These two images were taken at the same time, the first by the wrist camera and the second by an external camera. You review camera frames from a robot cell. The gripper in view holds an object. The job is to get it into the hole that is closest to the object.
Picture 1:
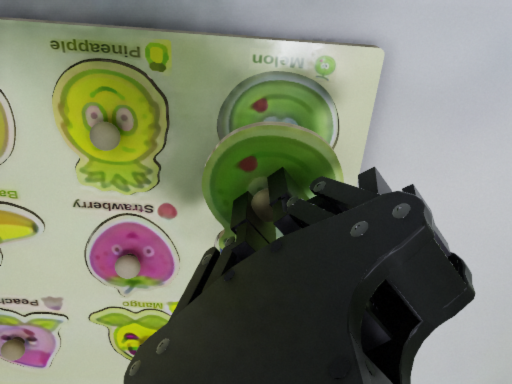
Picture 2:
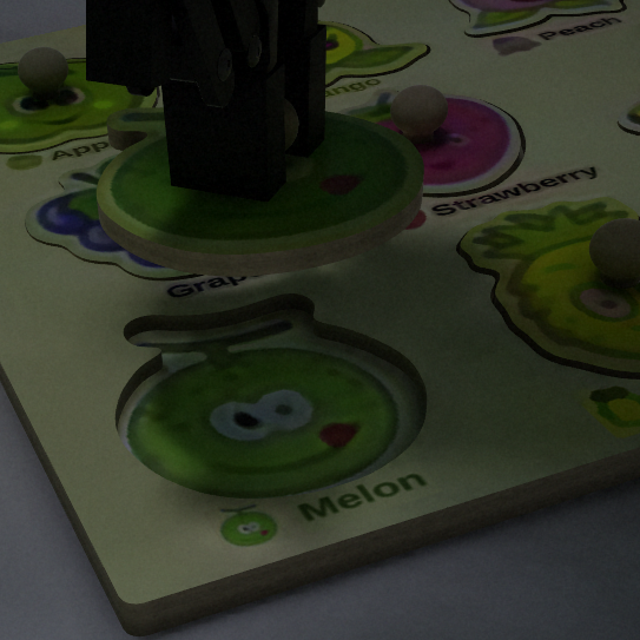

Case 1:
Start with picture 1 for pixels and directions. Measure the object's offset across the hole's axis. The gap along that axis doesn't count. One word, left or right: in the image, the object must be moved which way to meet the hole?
right

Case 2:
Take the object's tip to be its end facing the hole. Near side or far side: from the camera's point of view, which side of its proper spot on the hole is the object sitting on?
Far side

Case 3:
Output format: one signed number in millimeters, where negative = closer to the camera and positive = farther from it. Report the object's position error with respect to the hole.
9.0

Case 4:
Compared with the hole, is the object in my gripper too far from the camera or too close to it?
It's too far from the camera.
